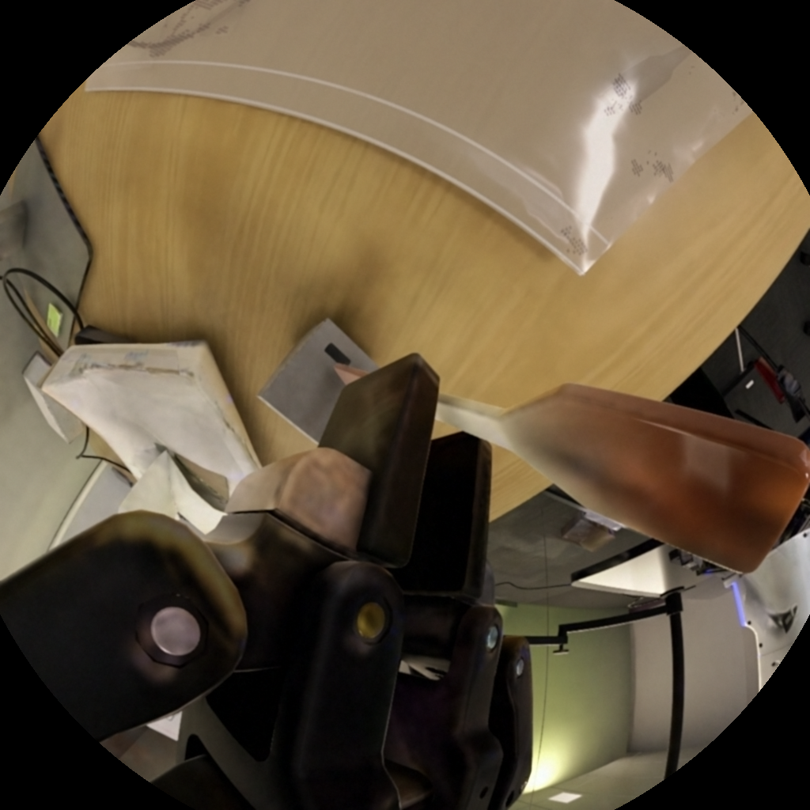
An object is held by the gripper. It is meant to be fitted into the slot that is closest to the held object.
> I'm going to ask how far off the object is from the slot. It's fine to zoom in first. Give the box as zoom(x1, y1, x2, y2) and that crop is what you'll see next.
zoom(290, 330, 390, 430)
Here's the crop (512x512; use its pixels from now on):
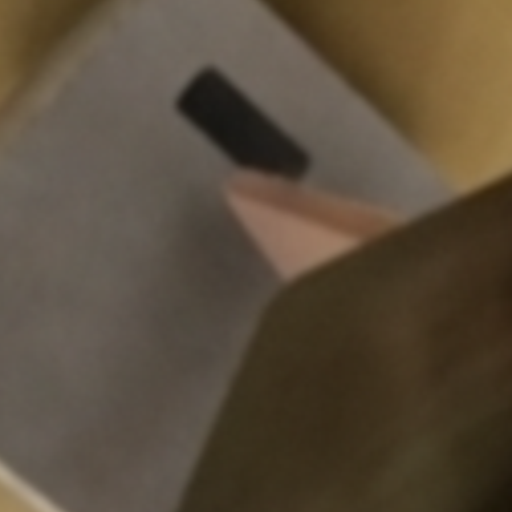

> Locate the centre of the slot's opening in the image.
(244, 133)

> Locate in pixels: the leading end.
(265, 226)

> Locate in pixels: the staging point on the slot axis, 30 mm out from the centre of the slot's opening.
(367, 94)

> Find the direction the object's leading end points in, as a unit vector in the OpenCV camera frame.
[-0.45, -0.18, 0.88]

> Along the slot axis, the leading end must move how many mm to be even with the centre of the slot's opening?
8.1 mm

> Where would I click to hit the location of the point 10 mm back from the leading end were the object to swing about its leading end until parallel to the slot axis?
(304, 221)

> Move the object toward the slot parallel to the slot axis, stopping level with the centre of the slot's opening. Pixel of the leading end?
(236, 231)

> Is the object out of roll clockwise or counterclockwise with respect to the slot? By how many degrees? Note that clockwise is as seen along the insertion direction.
11° clockwise

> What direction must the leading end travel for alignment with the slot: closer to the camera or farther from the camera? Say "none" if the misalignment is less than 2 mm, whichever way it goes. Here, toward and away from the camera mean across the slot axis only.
Farther

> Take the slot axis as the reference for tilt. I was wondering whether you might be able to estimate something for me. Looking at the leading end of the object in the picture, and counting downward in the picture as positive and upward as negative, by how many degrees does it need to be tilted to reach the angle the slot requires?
+7°

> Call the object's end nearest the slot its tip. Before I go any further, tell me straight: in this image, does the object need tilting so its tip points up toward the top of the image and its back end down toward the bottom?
No

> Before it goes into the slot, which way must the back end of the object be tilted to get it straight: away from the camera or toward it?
The back end must be tilted 6° away from the camera.

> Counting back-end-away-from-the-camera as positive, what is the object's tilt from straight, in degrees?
-6 degrees
